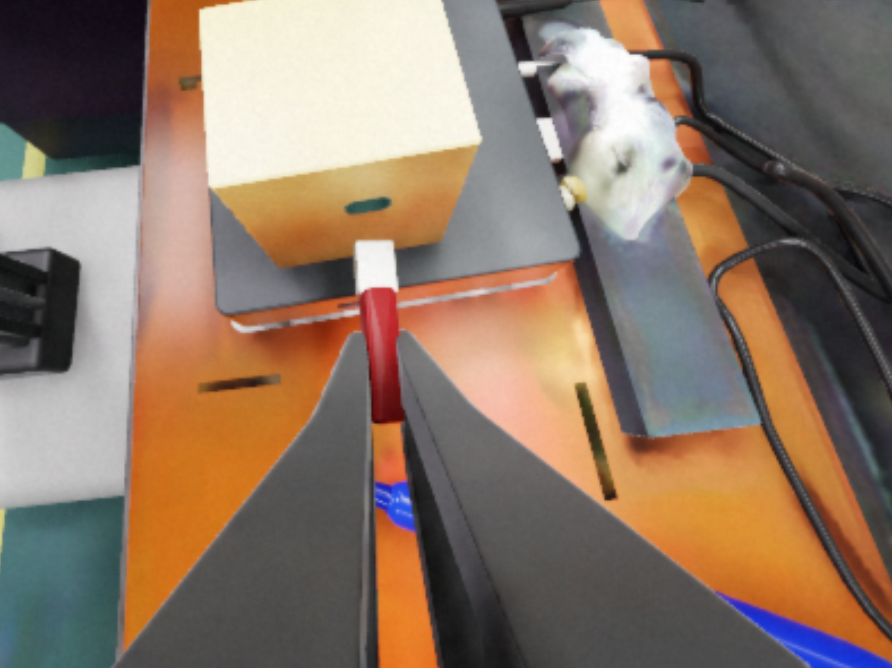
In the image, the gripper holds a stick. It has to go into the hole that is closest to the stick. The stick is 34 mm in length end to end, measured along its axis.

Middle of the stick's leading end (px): (372, 242)
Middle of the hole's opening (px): (368, 206)
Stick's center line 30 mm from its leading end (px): (385, 399)
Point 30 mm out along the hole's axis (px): (395, 357)
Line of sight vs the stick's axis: 76°
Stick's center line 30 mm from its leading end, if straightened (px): (400, 397)
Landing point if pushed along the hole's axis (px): (367, 211)
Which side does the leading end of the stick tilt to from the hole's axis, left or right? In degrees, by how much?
Right, 6°
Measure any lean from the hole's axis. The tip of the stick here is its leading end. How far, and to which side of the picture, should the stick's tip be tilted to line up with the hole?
6° to the left
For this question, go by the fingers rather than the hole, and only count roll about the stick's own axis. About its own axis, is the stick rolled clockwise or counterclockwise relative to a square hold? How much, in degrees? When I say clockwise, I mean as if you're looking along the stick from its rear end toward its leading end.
Can't tell exactly from this view: somewhere between 28° clockwise and 0°. I'd look again from closer, or from another side.
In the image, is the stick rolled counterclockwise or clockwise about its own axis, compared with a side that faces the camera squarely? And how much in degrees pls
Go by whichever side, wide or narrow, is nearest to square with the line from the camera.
Can't tell exactly from this view: probably between 33° clockwise and 5° clockwise. I'd look again from closer, or from another side.
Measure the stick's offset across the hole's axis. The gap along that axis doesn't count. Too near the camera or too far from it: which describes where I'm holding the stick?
Too far from it.
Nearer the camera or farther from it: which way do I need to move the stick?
Nearer the camera.
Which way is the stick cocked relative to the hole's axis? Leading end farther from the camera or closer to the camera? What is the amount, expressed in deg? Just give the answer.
0°
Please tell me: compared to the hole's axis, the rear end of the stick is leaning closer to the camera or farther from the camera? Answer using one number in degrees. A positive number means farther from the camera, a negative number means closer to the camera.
0
